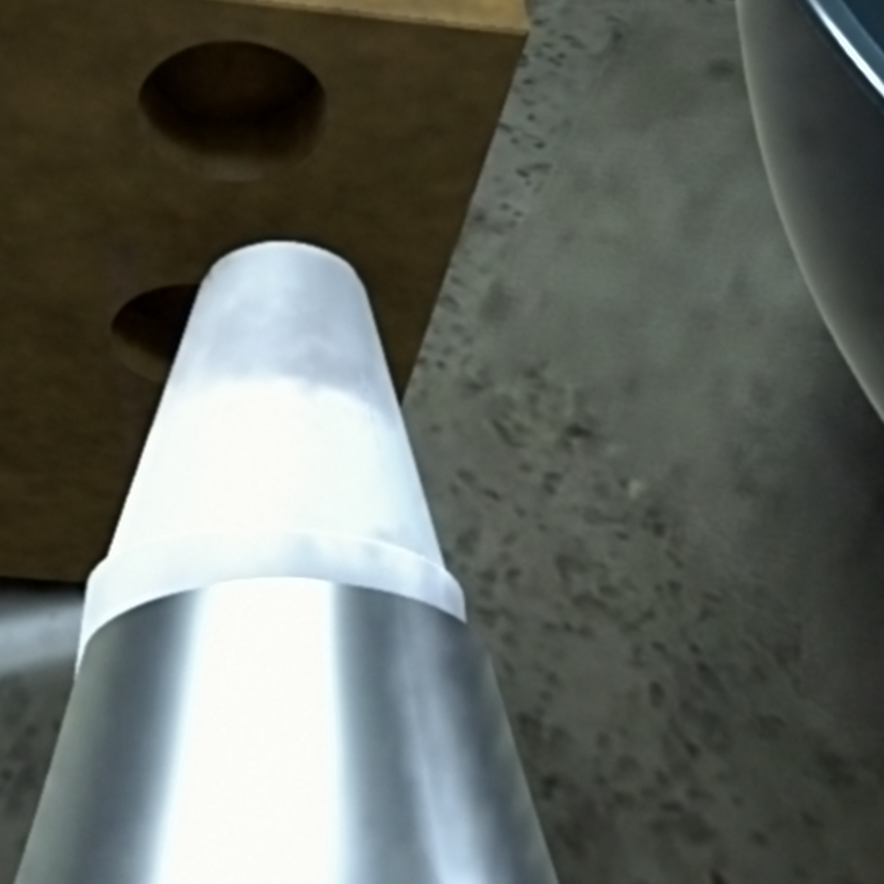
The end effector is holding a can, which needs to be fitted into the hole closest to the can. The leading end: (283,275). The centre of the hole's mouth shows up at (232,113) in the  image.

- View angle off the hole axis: 41 deg
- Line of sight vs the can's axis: 54 deg
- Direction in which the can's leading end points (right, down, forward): [0.03, -0.78, 0.63]
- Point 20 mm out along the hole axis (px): (231,231)
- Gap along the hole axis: 2.33 cm
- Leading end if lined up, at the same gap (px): (230,253)
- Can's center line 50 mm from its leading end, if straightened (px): (291,695)
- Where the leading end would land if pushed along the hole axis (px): (280,135)

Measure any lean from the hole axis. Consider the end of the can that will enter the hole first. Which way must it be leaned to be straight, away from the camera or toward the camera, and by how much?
Away from the camera, 7°

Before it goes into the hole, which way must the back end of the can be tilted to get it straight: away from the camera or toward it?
The back end must be tilted 7° toward the camera.

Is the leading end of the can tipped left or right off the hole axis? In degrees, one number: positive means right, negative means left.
1

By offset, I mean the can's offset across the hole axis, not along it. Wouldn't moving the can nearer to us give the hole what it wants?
Yes

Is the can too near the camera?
No
